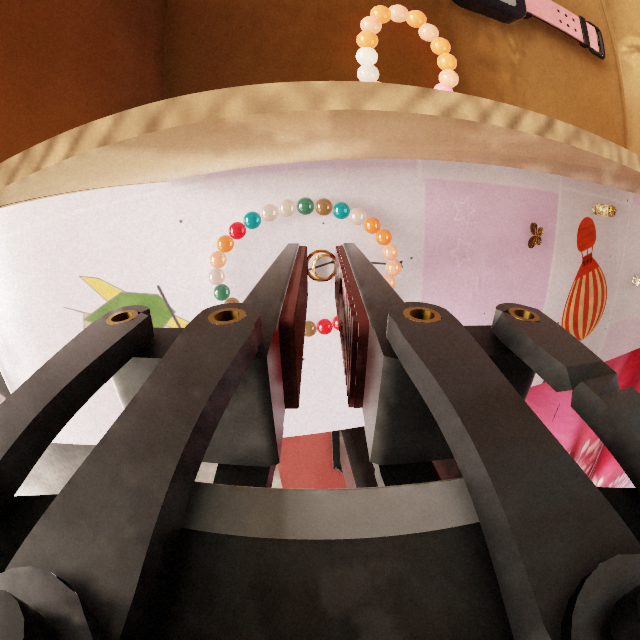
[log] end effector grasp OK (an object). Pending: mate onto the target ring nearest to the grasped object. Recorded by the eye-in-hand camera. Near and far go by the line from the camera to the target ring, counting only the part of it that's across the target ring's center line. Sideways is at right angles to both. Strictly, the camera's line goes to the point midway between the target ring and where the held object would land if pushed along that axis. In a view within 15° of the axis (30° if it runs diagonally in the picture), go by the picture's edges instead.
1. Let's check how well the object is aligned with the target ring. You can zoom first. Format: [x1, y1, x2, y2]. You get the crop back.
[250, 200, 350, 300]
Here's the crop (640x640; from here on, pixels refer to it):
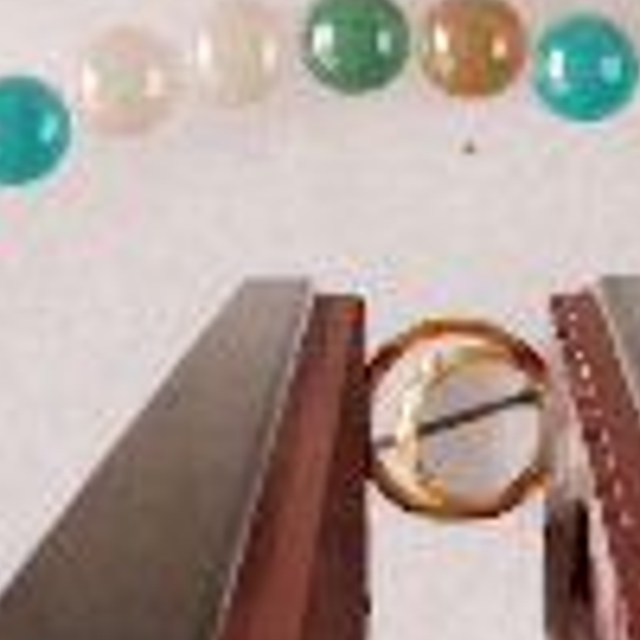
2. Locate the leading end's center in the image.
(461, 417)
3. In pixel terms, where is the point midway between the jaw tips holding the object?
(455, 469)
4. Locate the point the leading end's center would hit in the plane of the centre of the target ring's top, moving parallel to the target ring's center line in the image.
(420, 345)
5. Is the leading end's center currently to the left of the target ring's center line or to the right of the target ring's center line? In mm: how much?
Left, 0.8 mm
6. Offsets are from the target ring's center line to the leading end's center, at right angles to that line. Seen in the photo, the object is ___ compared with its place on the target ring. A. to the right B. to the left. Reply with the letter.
B
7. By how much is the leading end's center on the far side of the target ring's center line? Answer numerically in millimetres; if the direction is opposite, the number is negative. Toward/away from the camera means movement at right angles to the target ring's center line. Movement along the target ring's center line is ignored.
-7.6
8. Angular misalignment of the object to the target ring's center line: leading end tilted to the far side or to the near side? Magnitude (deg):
Hard to tell from this view: probably between 10.0° to the far side and 39.0° to the far side. A closer look or another angle would help.
